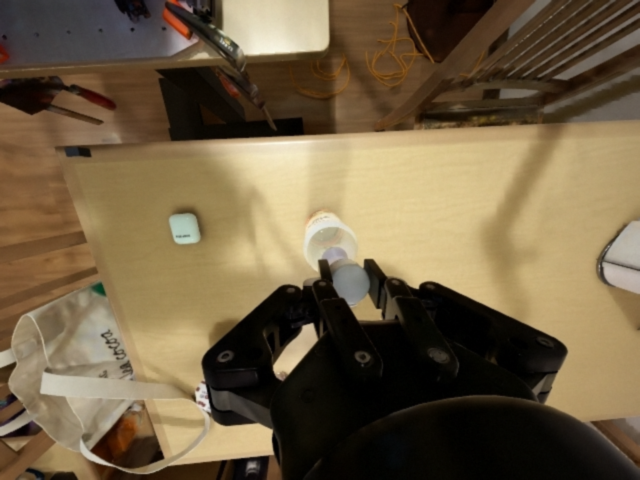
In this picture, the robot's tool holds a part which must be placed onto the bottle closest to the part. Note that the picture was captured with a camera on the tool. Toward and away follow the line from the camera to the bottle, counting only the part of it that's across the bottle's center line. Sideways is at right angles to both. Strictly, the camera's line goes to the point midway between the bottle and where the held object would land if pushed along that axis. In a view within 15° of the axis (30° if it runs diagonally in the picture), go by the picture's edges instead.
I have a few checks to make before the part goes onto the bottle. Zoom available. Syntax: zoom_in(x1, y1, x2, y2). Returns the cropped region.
zoom_in(290, 240, 390, 340)
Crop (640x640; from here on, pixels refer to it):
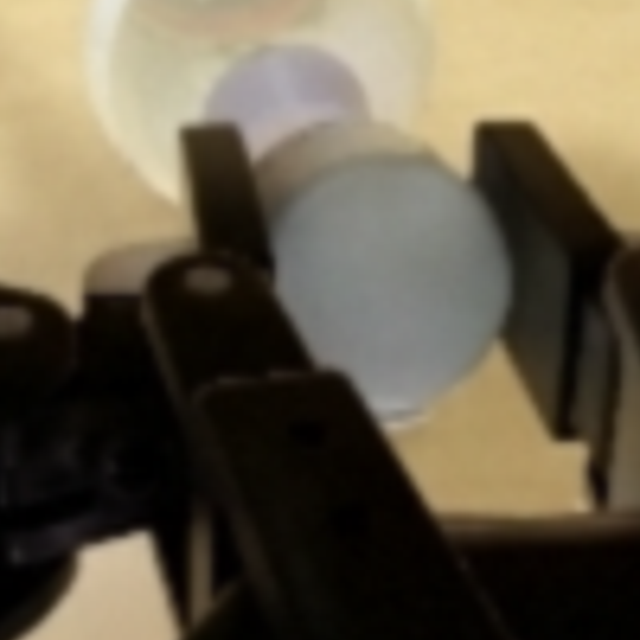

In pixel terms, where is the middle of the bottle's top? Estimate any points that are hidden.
(307, 181)

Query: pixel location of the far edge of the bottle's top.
(334, 254)

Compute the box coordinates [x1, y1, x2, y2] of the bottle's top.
[223, 100, 391, 258]

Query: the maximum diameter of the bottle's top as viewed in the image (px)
170

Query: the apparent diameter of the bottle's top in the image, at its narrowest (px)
157

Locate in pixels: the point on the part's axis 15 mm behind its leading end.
(367, 261)

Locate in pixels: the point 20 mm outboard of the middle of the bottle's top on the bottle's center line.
(328, 240)

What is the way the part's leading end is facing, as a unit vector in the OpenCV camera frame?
[-0.06, -0.01, 1.00]

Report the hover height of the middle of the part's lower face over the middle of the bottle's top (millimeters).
22.2

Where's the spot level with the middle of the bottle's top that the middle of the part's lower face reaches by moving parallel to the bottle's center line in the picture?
(319, 172)

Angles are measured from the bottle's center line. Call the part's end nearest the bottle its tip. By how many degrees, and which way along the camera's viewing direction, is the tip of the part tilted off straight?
13° away from the camera

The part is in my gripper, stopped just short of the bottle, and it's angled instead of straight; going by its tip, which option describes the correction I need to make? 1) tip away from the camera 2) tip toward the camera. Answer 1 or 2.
2

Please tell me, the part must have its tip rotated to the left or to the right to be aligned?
To the right.

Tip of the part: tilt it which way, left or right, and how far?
5° to the right
